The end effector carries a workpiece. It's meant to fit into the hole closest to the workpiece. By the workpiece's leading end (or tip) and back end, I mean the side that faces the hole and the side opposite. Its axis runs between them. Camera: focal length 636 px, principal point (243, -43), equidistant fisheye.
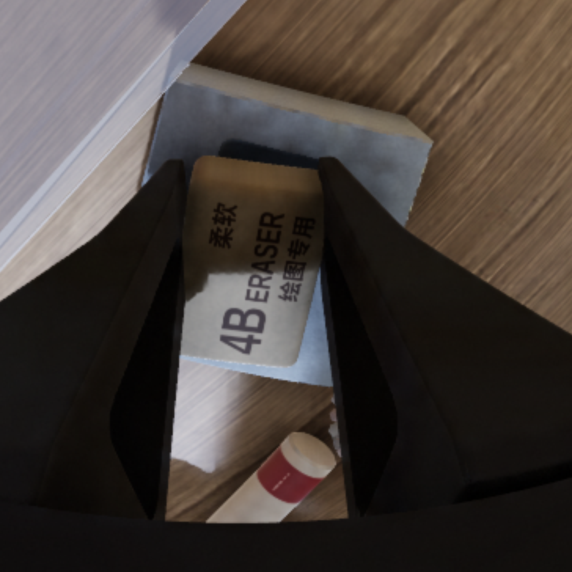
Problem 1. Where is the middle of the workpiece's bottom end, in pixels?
(247, 249)

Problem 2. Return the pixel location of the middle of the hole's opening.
(261, 242)

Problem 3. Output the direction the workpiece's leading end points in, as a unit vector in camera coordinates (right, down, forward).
[0.01, -0.05, 1.00]

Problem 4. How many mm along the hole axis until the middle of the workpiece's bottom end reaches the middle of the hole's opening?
3 mm

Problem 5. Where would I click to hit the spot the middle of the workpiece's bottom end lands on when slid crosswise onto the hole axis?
(261, 248)

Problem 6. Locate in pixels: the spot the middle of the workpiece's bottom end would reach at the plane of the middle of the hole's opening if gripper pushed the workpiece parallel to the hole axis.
(246, 243)

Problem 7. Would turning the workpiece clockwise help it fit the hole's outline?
Yes.

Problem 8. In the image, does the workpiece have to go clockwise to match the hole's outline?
Yes.

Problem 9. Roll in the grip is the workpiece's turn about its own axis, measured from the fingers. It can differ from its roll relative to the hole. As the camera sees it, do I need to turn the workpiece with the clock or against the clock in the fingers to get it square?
against

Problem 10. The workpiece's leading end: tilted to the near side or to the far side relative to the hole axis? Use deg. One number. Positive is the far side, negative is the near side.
-4

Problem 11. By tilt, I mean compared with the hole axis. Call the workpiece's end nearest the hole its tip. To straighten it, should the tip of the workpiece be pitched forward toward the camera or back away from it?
The tip should be pitched back away from the camera.

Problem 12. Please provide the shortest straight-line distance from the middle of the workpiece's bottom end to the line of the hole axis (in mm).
3 mm
